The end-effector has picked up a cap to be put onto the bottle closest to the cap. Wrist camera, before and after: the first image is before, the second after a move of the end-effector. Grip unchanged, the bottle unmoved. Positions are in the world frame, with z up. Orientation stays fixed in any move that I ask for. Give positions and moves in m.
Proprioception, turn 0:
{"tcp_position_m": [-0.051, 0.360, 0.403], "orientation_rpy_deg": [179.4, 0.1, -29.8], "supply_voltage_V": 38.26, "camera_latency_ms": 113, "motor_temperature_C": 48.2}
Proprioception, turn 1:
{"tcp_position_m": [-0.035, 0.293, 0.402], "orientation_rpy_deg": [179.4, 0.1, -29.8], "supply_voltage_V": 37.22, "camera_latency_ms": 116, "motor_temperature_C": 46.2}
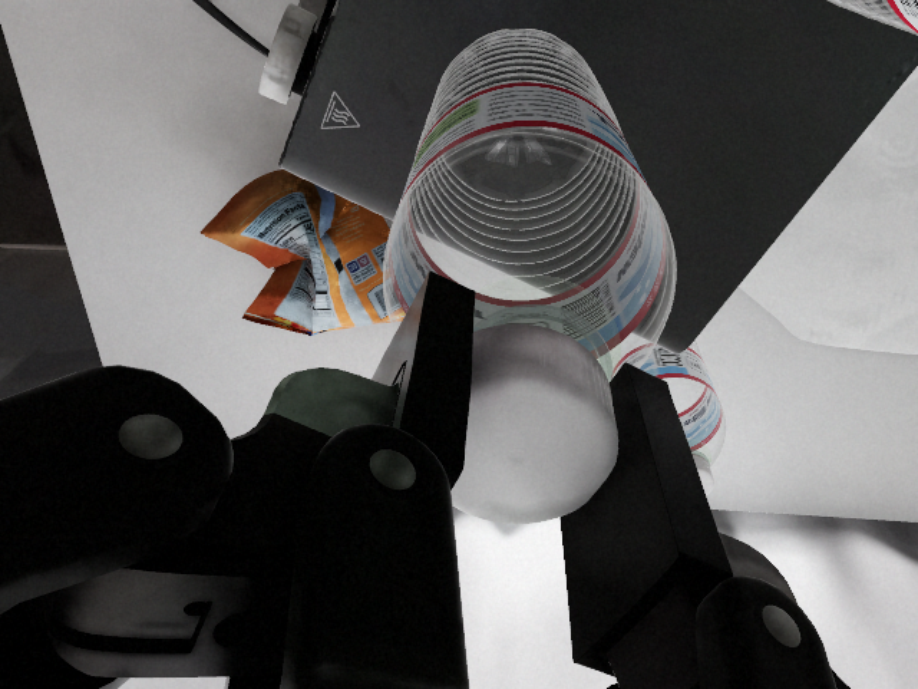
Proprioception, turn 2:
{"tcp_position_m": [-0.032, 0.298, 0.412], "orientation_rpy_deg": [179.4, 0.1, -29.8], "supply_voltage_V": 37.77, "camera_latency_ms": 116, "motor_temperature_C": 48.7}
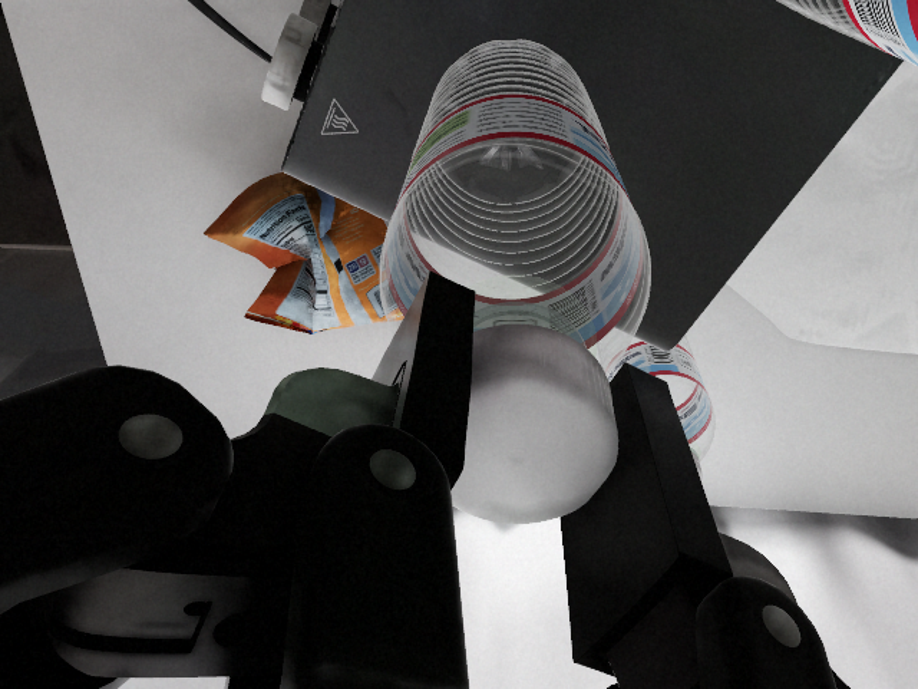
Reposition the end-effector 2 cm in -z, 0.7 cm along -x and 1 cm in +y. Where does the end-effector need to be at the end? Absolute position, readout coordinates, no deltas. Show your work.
Now at [-0.032, 0.298, 0.412]
Move by [-0.007, 0.010, -0.020]
x: -0.032 - 0.007 = -0.039
y: 0.298 + 0.010 = 0.308
z: 0.412 - 0.020 = 0.392
=> [-0.039, 0.308, 0.392]
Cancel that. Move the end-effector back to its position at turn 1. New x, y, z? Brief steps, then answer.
Now at [-0.032, 0.298, 0.412]
Move by [-0.003, -0.005, -0.010]
x: -0.032 - 0.003 = -0.035
y: 0.298 - 0.005 = 0.293
z: 0.412 - 0.010 = 0.402
=> [-0.035, 0.293, 0.402]
